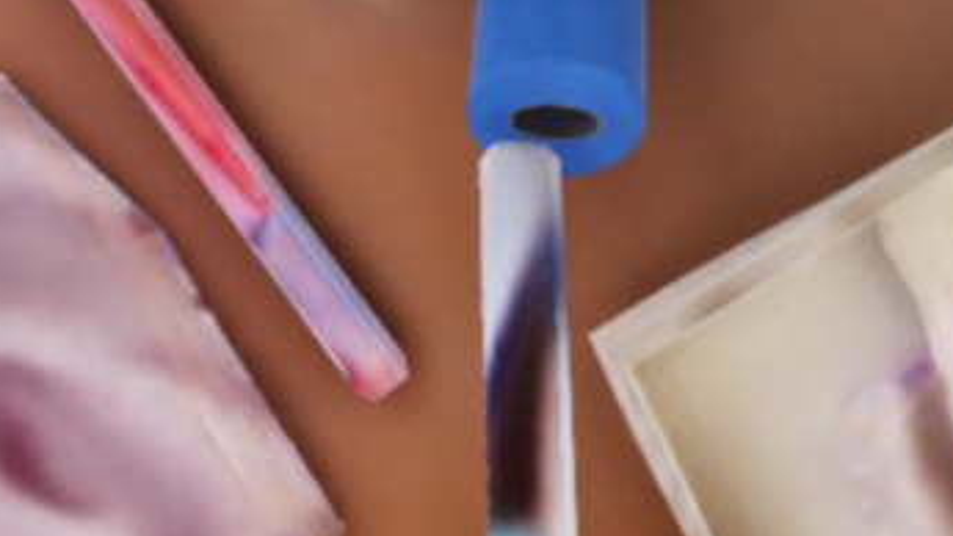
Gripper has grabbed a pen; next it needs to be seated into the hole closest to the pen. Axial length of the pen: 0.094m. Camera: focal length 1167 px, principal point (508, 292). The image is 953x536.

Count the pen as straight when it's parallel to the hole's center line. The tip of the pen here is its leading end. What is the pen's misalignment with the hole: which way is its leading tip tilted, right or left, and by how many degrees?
Left, 4.8 degrees
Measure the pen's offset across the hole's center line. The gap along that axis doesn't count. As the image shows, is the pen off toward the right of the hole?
No
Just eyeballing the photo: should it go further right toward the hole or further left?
It should go further right.
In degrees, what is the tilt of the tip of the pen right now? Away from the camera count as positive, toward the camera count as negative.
-12.0°
